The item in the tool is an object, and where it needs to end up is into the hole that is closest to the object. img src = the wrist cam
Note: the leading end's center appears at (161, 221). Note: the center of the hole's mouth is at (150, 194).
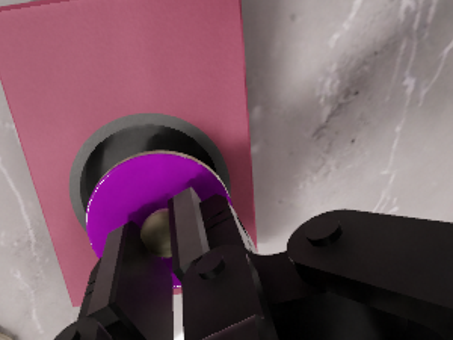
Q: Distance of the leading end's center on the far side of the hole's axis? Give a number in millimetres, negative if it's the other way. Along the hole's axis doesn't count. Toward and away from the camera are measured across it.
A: 3.7

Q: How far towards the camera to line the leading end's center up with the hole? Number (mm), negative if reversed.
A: 3.7

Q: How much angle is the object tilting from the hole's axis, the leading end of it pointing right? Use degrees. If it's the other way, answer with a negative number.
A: 0

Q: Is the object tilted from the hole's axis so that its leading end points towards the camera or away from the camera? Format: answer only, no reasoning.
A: away

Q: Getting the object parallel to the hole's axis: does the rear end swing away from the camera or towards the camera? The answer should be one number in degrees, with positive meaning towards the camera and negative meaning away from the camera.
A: -3
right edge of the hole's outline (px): (219, 201)
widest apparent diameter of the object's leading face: 145 px
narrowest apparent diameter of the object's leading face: 133 px
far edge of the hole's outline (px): (145, 254)
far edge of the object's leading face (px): (154, 283)
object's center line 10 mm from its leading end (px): (160, 236)
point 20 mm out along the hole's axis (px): (146, 223)
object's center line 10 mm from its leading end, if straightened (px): (160, 238)
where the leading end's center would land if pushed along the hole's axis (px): (162, 206)
